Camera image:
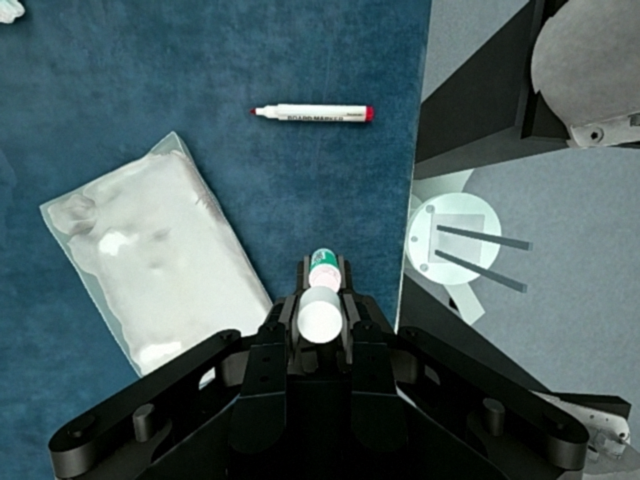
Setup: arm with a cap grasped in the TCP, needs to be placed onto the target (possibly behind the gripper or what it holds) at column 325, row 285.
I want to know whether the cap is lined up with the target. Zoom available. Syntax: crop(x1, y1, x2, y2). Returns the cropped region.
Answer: crop(280, 240, 380, 340)
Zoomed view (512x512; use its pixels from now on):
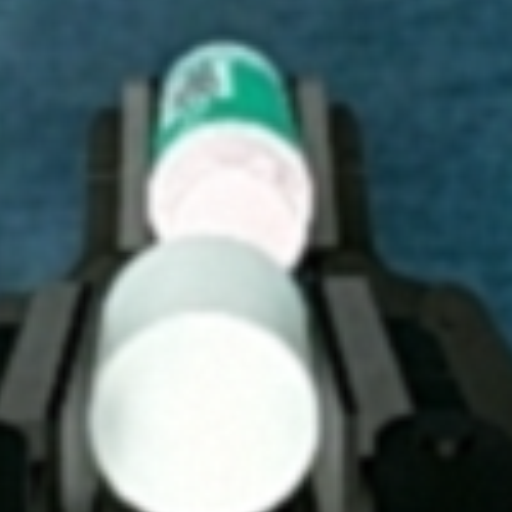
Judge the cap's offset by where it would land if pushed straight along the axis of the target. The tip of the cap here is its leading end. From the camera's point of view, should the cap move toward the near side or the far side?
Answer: Toward the near side.
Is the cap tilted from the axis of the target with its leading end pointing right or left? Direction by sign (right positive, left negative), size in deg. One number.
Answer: 1.0
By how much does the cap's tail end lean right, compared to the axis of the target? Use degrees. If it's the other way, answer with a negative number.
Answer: -1.0
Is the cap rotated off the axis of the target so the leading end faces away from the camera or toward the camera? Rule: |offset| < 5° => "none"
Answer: none
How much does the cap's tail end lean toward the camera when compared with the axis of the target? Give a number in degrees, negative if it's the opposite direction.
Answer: -1.6
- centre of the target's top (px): (233, 234)
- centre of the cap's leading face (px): (204, 330)
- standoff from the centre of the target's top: 24.5 mm
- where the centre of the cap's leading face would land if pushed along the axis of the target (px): (202, 264)
